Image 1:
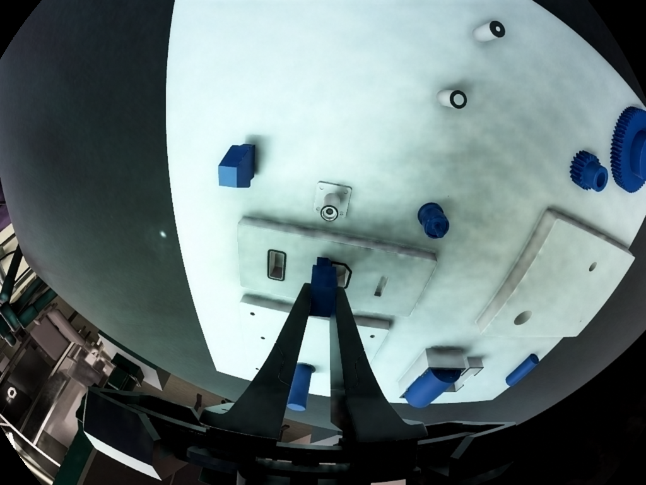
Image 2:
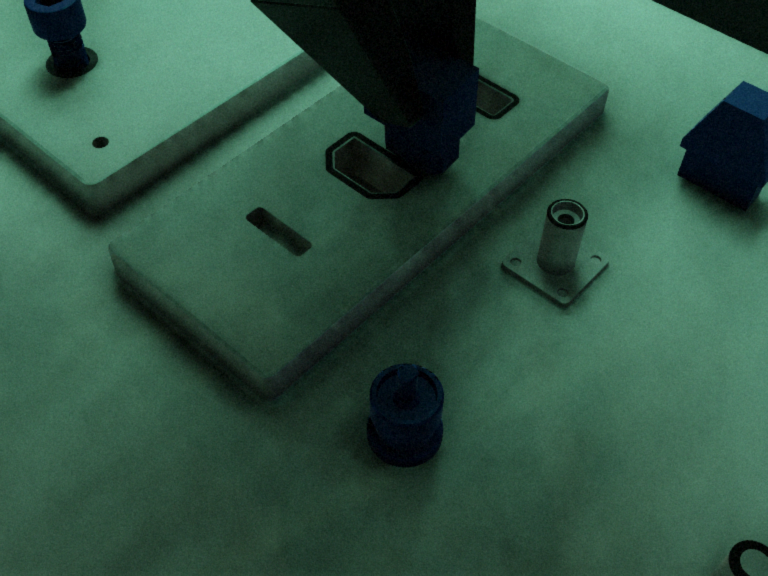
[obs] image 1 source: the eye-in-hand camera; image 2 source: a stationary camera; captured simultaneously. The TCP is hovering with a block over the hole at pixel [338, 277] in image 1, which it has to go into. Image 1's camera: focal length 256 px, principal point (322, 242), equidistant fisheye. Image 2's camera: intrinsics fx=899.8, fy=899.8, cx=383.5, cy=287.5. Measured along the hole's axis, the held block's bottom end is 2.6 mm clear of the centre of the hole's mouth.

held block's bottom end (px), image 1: (323, 269)
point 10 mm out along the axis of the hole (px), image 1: (336, 289)
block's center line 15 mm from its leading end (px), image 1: (322, 287)
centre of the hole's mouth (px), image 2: (368, 168)
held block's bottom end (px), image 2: (418, 151)
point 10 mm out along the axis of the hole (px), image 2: (368, 134)
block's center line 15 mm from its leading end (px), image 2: (419, 102)
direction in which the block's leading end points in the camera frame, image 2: [0.03, 0.55, 0.83]
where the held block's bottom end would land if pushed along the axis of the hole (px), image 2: (418, 159)
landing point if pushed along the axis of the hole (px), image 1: (323, 266)
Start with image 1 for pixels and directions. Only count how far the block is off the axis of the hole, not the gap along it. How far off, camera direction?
7.0 mm too close to the camera.
